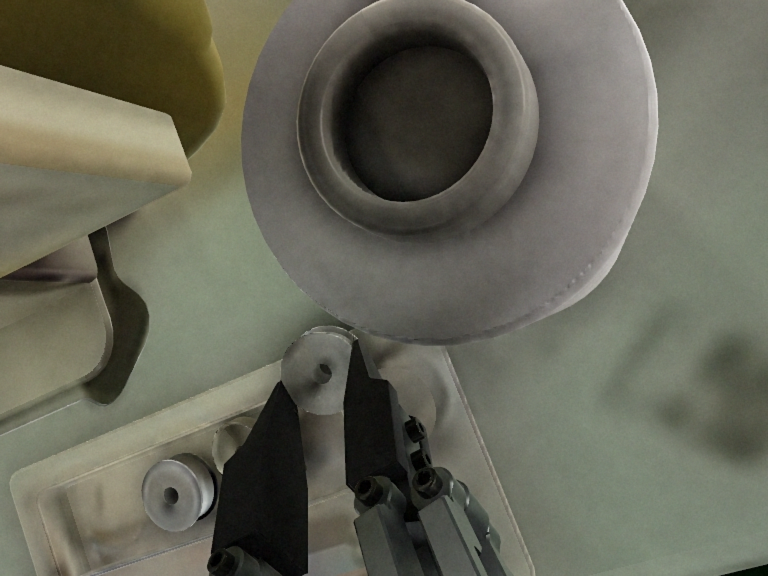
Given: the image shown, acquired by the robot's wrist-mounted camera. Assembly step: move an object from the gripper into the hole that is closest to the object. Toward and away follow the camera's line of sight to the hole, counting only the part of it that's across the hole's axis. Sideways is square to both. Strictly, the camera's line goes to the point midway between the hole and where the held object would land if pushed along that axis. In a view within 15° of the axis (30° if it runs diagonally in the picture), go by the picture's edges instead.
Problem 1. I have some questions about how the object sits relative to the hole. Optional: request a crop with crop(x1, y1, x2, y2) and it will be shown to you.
crop(110, 140, 450, 480)
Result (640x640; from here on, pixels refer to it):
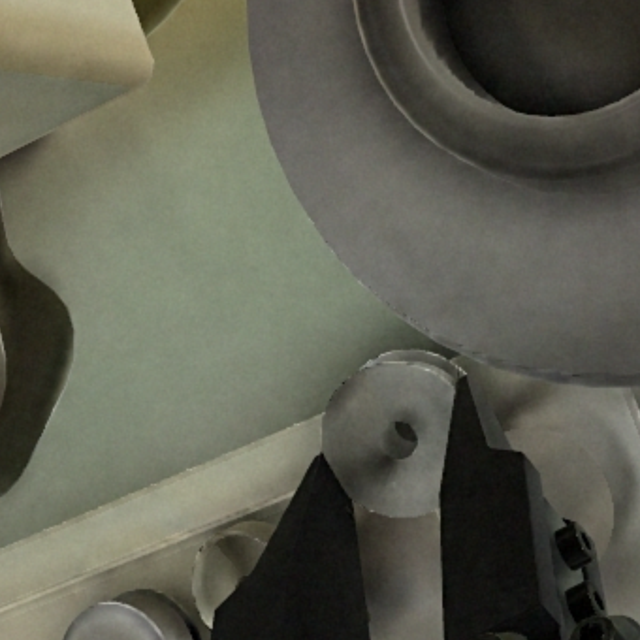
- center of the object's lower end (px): (413, 423)
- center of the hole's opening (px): (532, 509)
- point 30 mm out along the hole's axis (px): (470, 553)
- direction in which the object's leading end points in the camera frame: [0.14, -0.14, 0.98]
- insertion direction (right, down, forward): [0.31, -0.01, 0.95]
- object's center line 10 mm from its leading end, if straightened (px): (388, 431)
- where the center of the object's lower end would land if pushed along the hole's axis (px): (421, 420)
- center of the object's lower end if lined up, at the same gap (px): (525, 514)
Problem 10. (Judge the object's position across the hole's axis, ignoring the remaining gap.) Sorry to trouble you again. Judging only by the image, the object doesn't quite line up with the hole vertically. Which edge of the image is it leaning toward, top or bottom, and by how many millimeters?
Top, 21.6 mm
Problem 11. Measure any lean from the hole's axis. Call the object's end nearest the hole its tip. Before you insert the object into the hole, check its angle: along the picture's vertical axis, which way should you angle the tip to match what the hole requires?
Down
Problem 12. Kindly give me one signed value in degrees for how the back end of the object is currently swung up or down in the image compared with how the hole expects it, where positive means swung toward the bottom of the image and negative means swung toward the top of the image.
+11°
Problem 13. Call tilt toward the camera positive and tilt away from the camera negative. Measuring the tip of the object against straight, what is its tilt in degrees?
-5°
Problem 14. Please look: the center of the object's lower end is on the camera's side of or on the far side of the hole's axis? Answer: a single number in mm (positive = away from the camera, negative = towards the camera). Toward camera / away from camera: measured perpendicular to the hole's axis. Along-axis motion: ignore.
+11.4
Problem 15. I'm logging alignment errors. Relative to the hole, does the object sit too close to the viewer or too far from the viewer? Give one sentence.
It sits too far from the viewer.
